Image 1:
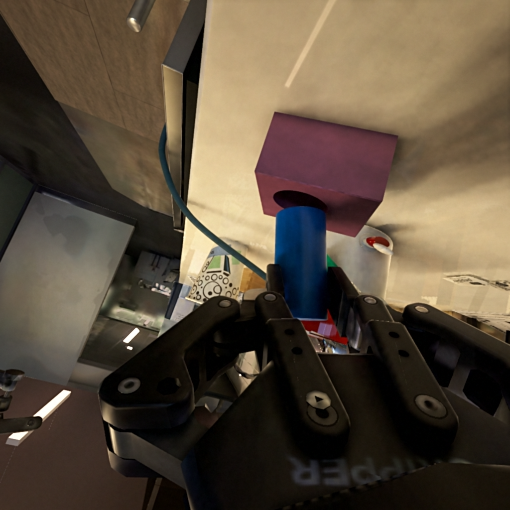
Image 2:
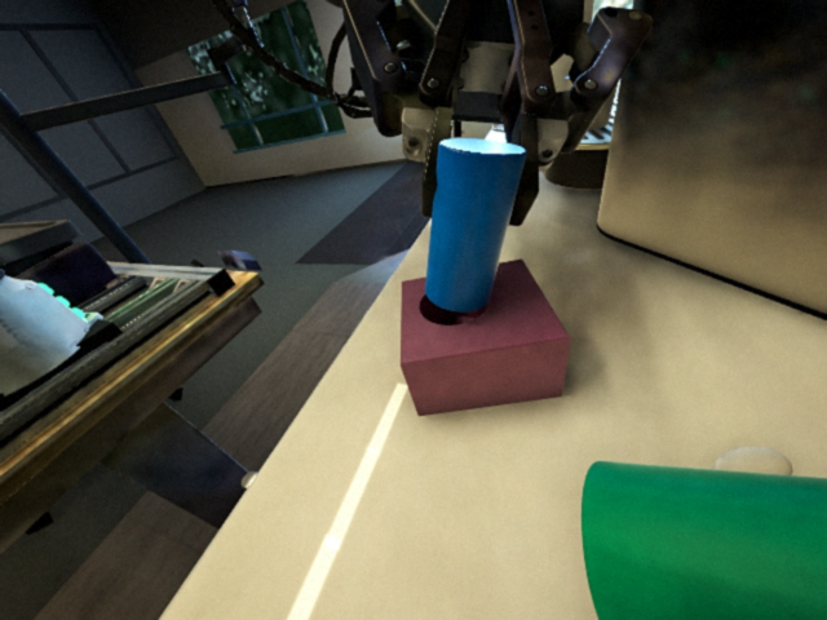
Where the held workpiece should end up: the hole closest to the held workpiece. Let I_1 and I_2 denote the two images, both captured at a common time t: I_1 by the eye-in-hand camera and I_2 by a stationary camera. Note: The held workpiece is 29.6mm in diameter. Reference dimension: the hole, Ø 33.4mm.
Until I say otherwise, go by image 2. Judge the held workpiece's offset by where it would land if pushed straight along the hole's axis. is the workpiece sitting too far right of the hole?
yes
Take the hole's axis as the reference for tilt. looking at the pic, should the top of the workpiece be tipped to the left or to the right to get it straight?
left
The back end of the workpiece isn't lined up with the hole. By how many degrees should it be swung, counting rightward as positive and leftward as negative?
-15°
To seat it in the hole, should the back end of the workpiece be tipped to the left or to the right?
left
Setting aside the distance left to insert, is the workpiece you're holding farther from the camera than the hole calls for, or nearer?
Nearer
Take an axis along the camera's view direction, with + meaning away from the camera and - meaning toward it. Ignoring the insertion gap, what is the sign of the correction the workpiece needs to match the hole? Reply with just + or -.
+
